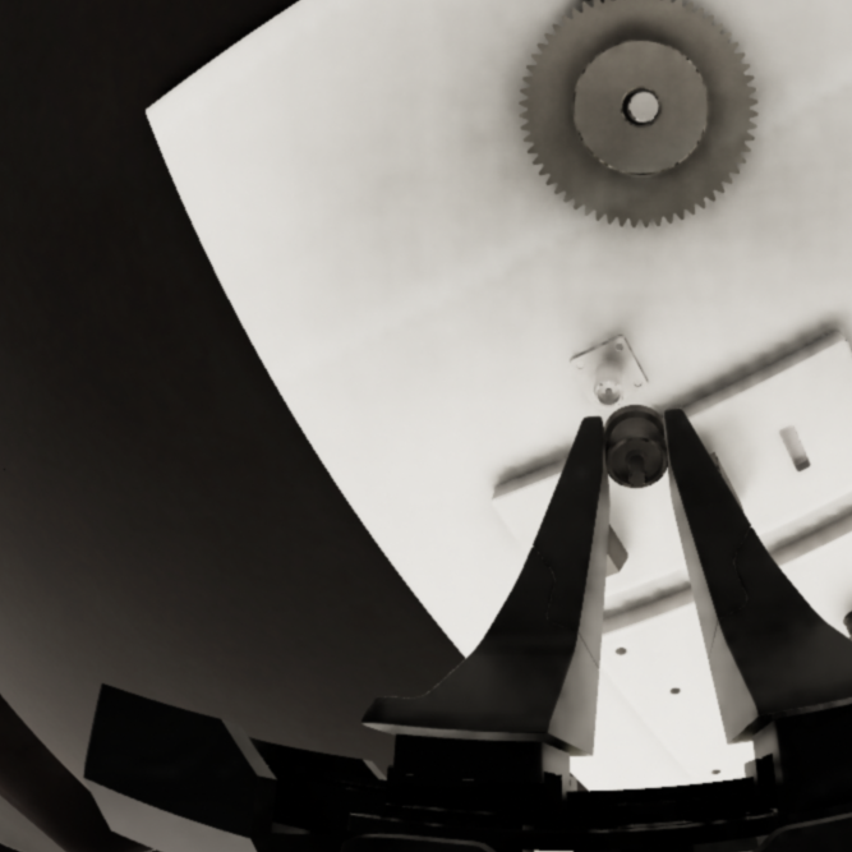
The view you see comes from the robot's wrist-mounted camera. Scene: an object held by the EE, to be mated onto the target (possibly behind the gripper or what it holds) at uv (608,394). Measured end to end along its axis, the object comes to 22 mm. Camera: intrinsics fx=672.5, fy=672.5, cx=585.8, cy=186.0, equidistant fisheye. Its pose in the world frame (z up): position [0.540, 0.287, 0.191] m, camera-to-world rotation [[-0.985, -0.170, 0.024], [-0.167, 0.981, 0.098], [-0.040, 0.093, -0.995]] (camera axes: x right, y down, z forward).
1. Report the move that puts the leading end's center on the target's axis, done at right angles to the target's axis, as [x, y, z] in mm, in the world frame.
[6.1, 1.9, 0.0]
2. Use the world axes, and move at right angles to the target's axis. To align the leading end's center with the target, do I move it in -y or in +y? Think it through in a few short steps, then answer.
Move right ≈ -6.3 mm, along [-0.98, -0.20, 0.00]
Move away from the camera ≈ 0.6 mm, along [-0.20, 0.98, 0.00]
y: -6.3 × -0.2 + 0.6 × 0.98 = 1.8 mm
=> +y
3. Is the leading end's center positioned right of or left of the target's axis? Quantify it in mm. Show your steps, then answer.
Leading end at (635, 431), target at (608, 394)
Gap along the axis ≈ 24.6 mm
Pushed straight on, it lands at (632, 391)
Its miss has a component of 23.8 px right
Scale that way ≈ 3.75 px/mm
Offset = 23.8 / 3.75 = 6.3 mm
=> Right, 6.3 mm
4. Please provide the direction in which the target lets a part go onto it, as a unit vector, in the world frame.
[0.00, 0.00, -1.00]
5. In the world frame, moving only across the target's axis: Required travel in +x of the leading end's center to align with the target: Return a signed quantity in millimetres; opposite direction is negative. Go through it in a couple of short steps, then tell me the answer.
Move right ≈ -6.3 mm, along [-0.98, -0.20, 0.00]
Move away from the camera ≈ 0.6 mm, along [-0.20, 0.98, 0.00]
x: -6.3 × -0.98 + 0.6 × -0.2 = 6.1 mm
=> 6.1
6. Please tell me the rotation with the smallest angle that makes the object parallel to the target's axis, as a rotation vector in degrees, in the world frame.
[0, 0, 0]
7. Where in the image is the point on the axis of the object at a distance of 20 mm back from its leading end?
(637, 474)
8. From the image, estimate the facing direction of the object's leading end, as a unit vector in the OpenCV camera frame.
[0.04, -0.10, 0.99]
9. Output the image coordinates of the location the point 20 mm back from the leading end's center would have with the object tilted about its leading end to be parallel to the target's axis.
(637, 473)
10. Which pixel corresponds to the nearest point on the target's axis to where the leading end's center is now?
(607, 434)
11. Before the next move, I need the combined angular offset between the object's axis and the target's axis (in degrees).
0 deg
